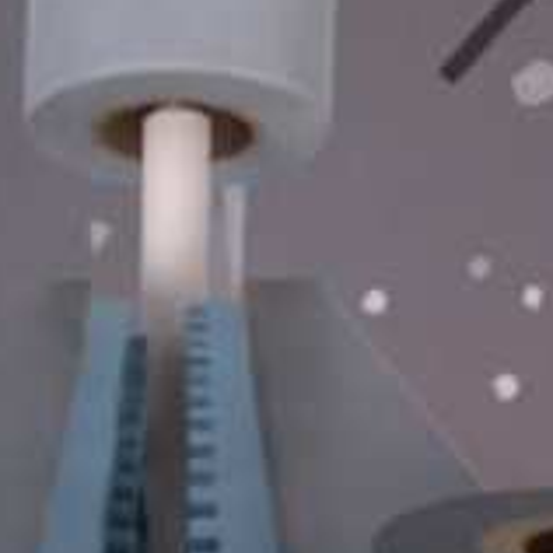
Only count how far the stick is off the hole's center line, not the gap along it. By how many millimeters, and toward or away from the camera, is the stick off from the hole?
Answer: 3.5 mm toward the camera.

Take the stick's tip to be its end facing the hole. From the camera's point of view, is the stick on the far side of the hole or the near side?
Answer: The near side

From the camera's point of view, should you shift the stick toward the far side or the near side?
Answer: The far side
